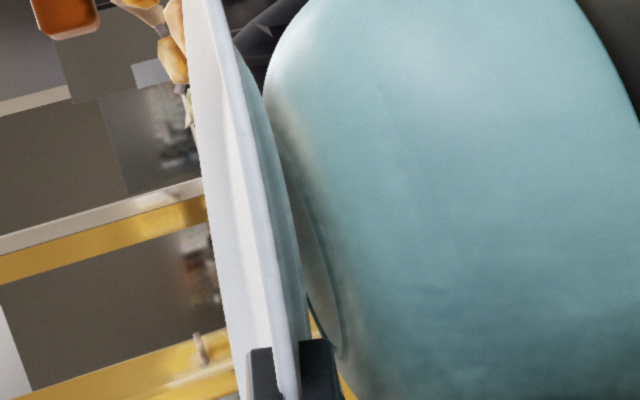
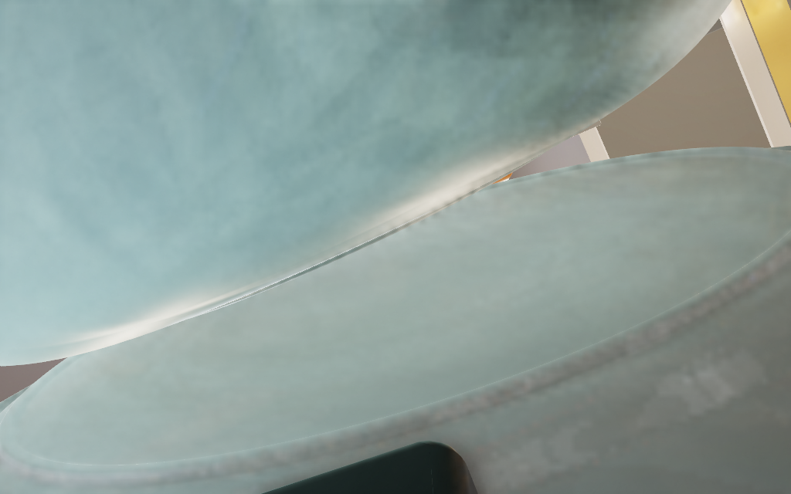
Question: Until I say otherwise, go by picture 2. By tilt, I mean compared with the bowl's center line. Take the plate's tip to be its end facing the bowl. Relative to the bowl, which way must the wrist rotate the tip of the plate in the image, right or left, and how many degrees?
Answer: Left, 7 degrees

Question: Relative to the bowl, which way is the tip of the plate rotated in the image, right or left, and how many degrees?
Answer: Right, 7 degrees

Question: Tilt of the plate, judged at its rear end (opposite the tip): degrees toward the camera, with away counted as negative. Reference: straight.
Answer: -3°

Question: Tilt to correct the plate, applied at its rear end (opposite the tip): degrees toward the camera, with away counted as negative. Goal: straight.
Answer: 3°

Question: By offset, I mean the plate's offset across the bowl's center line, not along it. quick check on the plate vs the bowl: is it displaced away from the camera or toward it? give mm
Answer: away from the camera, 3.5 mm

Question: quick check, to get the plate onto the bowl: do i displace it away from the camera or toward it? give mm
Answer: toward the camera, 3.5 mm

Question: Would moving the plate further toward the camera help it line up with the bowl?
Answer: Yes

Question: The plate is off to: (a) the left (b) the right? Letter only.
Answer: b
